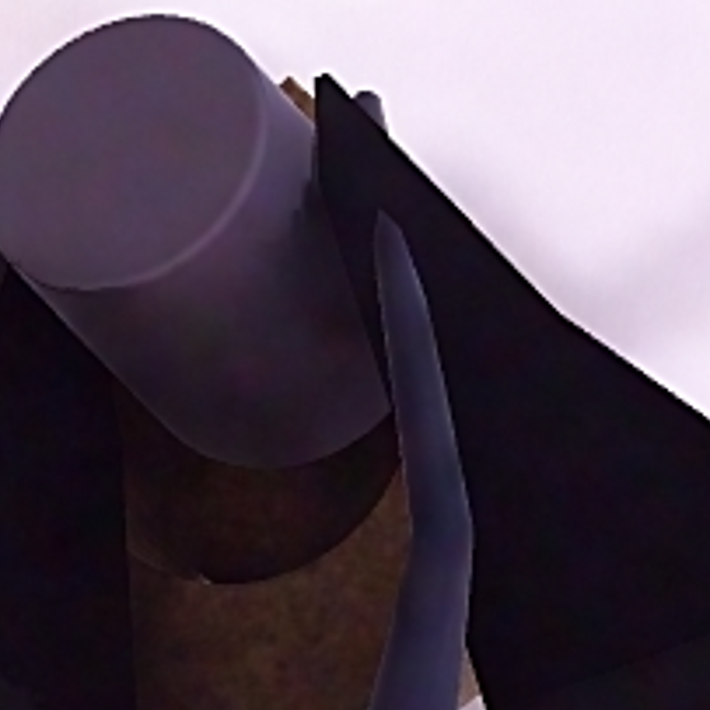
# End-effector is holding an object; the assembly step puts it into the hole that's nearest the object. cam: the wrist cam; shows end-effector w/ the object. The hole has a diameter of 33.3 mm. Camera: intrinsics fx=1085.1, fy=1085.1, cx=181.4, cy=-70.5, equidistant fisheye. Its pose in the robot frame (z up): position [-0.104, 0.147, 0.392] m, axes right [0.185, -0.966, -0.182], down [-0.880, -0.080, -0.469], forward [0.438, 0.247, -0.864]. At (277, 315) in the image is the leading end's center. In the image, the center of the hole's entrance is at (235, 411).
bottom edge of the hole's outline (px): (239, 584)
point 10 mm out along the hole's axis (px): (195, 379)
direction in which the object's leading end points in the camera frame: [0.38, 0.61, 0.69]
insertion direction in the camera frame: [0.39, 0.63, 0.67]
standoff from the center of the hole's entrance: 3 mm
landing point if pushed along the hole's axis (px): (287, 326)
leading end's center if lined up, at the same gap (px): (223, 402)
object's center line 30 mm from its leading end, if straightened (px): (143, 164)
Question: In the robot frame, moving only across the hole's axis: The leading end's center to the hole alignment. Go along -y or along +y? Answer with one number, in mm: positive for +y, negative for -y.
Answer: 3
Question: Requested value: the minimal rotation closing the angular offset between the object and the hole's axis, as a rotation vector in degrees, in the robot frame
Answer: [0, 1, 0]
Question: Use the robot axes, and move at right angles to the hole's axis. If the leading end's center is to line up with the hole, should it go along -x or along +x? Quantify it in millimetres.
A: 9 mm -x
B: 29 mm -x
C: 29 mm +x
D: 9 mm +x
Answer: A
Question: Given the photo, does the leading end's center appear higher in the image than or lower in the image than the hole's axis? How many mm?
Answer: higher, 8 mm
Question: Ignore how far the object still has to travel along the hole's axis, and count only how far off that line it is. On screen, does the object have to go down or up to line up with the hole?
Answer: Down
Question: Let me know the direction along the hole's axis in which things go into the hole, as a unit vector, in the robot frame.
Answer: [-0.19, -0.26, -0.95]
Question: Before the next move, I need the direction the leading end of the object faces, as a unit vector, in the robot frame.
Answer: [-0.17, -0.25, -0.95]
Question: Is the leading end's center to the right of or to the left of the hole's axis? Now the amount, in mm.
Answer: right, 5 mm
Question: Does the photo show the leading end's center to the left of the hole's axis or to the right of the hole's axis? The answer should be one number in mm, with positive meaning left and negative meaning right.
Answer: -5
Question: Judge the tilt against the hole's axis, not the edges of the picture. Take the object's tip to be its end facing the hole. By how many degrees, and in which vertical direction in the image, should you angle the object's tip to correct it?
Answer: 2° down
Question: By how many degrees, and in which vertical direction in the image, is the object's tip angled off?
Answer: 2° up
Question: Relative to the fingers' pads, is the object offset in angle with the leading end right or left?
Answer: left
